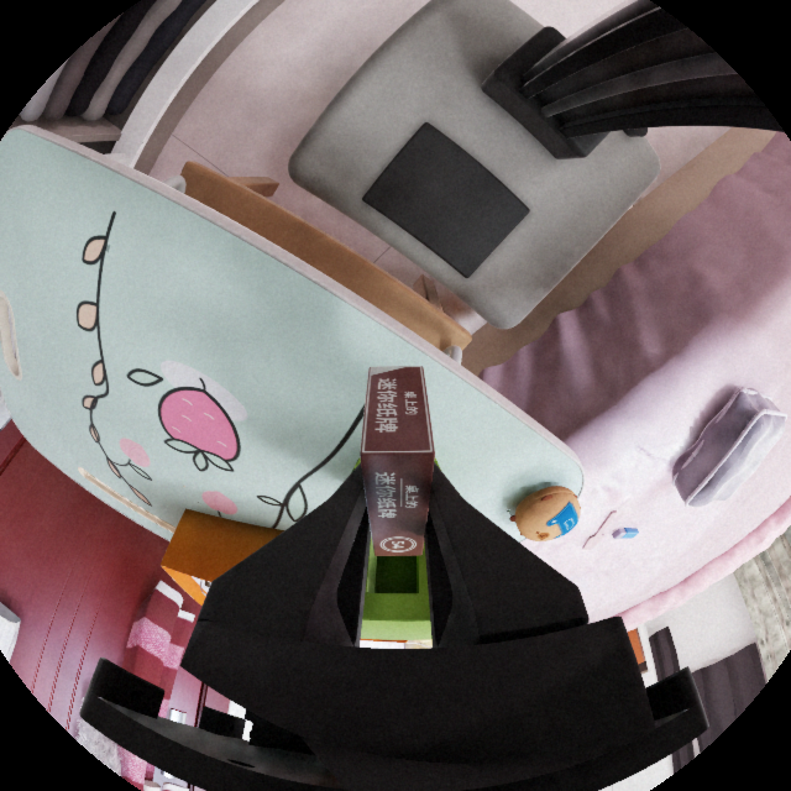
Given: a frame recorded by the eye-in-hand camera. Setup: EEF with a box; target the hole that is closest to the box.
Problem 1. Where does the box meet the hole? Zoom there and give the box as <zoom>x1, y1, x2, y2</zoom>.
<zoom>200, 380, 530, 710</zoom>
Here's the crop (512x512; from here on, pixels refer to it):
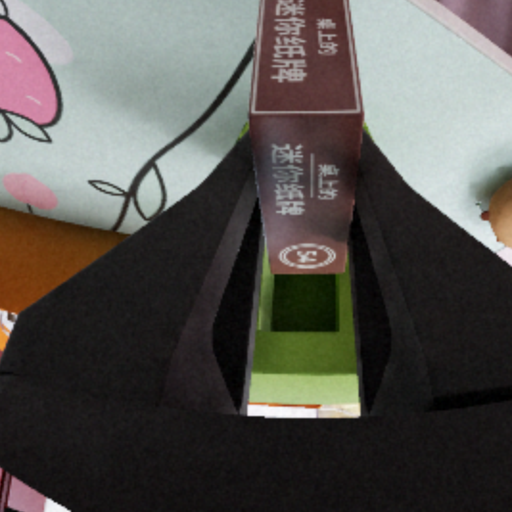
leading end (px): (306, 208)
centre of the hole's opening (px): (300, 265)
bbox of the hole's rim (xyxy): [257, 205, 339, 332]
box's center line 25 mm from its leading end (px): (306, 154)
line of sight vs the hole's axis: 27°
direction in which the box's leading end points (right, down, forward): [0.01, 0.79, 0.61]
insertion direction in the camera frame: [0.03, 0.81, 0.59]
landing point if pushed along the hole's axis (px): (308, 251)
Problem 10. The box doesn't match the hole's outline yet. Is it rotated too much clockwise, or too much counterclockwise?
It's rotated too much counterclockwise.
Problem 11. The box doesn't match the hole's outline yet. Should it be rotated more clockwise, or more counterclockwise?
It should be rotated more clockwise.
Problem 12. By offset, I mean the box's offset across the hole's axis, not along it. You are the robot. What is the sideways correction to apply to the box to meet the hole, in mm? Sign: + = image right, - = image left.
-2.7 mm
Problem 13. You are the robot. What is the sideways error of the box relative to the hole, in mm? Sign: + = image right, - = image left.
+2.7 mm
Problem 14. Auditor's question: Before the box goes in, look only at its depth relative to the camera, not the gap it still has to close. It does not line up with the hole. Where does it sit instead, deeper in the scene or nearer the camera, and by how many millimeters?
Deeper in the scene, 4.8 mm
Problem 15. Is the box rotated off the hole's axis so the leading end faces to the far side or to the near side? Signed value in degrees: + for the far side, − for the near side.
+1
